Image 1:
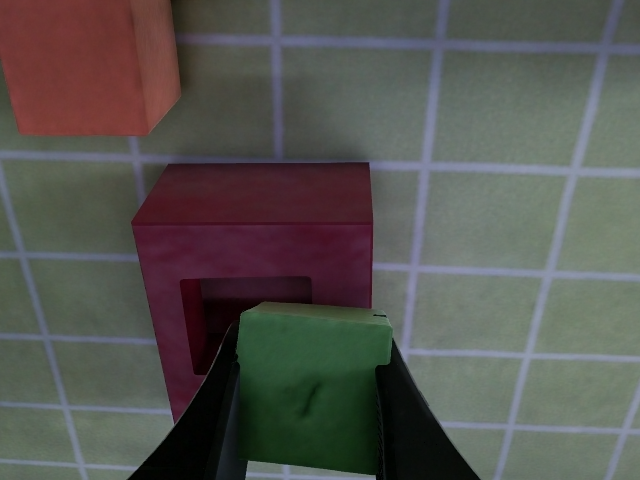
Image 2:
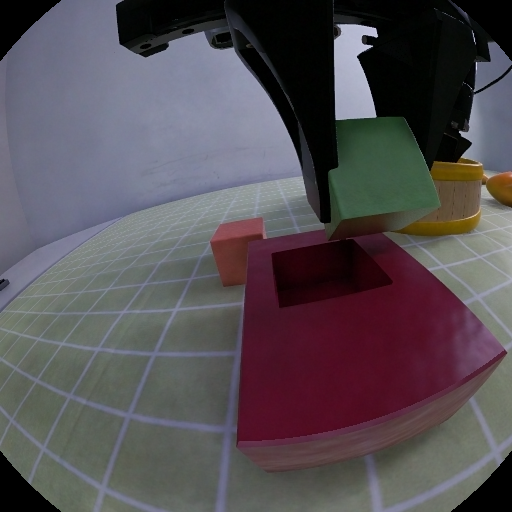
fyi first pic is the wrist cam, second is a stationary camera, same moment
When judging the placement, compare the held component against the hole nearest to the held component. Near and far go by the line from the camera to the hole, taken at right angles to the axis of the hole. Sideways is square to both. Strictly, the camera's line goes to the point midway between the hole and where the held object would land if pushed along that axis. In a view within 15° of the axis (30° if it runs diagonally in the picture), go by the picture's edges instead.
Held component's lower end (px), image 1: (316, 365)
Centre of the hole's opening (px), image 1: (249, 328)
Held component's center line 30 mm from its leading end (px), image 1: (311, 386)
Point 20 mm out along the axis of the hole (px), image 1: (238, 375)
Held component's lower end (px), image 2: (378, 225)
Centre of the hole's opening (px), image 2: (324, 265)
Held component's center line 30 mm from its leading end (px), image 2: (356, 152)
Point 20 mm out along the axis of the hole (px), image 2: (320, 213)
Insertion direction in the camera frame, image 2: [0.18, 0.88, 0.44]
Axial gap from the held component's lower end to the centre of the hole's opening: 13 mm
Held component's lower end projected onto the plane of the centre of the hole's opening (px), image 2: (377, 259)
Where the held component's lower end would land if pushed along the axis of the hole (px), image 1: (318, 335)
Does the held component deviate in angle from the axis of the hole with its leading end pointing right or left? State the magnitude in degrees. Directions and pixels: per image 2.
Right, 12°
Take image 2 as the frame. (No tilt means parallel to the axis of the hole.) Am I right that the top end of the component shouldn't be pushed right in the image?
No
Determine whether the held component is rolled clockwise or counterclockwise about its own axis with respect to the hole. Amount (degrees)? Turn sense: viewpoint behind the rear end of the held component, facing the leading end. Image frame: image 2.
Clockwise, 6°
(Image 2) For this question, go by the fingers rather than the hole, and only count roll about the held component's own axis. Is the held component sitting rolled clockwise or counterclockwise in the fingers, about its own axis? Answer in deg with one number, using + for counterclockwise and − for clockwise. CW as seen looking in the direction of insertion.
-7
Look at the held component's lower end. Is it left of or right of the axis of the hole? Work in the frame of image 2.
Right
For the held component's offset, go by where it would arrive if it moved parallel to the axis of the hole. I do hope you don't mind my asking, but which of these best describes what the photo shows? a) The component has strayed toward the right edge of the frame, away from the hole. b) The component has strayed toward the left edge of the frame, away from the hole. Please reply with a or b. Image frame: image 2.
a
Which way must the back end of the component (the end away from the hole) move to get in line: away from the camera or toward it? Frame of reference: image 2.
Toward it
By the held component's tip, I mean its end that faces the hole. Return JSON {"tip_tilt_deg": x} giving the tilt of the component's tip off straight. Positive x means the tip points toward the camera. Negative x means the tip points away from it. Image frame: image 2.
{"tip_tilt_deg": 32}
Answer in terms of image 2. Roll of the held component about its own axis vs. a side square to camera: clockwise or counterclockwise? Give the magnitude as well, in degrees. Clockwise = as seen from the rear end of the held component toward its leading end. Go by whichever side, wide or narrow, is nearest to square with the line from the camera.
Counterclockwise, 23°
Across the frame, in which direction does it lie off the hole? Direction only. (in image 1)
right
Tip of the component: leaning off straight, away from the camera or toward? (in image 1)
Away
